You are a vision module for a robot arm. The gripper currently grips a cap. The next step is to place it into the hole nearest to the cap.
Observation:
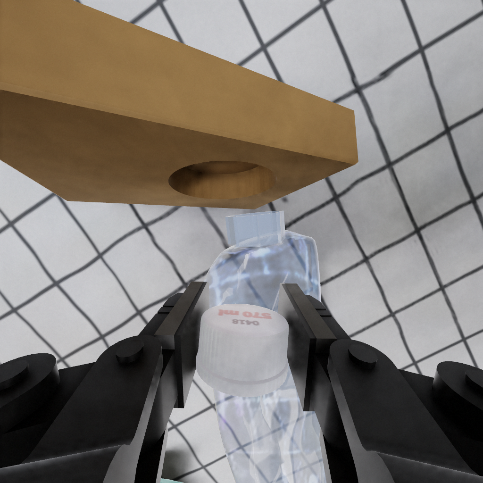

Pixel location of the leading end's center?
(245, 315)

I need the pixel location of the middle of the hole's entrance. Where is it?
(224, 185)

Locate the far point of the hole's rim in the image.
(226, 198)

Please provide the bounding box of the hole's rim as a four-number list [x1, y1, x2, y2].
[168, 160, 276, 199]

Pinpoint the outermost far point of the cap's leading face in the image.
(243, 303)

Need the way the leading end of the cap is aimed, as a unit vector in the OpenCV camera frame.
[0.08, -1.00, 0.03]

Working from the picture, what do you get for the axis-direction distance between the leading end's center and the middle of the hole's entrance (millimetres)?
43.9 mm

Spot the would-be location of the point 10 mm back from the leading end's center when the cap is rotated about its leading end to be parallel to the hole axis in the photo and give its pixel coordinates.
(246, 344)

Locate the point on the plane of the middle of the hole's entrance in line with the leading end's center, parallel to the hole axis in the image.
(238, 195)

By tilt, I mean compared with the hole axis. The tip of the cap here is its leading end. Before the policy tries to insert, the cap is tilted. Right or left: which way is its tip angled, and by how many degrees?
Right, 8 degrees

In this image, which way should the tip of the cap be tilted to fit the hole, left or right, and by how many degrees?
Left, 8 degrees

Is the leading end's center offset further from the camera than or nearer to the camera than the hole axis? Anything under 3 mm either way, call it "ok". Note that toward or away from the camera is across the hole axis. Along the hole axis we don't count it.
Further

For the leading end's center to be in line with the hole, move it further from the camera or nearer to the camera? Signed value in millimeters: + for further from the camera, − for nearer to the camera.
-11.7

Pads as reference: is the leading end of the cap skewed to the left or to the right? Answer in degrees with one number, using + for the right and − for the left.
4
